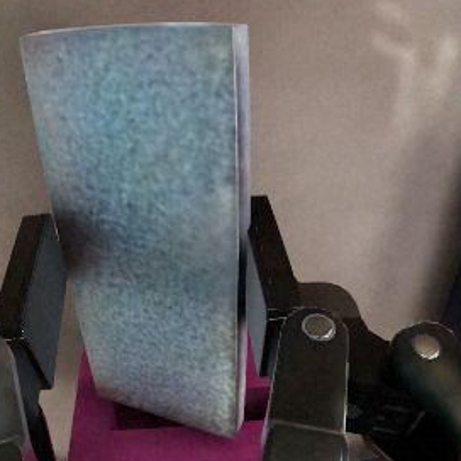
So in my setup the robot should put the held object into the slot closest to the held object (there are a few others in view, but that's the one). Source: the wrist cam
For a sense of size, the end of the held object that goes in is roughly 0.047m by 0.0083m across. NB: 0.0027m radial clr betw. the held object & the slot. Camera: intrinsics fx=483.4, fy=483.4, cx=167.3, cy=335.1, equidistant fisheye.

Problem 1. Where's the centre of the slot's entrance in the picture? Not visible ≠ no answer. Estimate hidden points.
(193, 408)

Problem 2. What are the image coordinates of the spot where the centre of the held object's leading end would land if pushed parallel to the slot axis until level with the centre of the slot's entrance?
(168, 410)

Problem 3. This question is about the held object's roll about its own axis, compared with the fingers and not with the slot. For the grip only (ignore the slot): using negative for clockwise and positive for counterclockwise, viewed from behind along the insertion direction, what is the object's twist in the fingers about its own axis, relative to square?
-27°

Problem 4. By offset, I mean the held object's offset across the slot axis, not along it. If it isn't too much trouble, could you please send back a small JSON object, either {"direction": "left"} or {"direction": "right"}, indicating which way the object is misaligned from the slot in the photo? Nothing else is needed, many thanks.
{"direction": "left"}

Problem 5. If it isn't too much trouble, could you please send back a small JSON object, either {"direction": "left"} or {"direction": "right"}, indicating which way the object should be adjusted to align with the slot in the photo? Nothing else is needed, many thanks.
{"direction": "right"}

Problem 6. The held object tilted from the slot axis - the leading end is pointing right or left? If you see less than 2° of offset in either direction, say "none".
none

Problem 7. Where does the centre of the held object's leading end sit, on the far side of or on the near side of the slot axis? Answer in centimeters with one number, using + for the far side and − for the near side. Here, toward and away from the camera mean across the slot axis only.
-0.01

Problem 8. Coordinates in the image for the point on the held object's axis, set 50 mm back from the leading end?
(152, 272)

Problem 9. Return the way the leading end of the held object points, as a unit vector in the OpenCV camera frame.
[0.07, 0.76, 0.65]

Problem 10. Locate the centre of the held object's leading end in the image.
(168, 408)

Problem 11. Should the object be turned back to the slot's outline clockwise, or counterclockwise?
counterclockwise

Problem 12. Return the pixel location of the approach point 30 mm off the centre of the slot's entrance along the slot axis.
(190, 334)

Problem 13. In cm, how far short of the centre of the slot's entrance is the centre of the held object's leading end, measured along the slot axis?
0.10 cm

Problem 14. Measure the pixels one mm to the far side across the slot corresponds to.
2.4
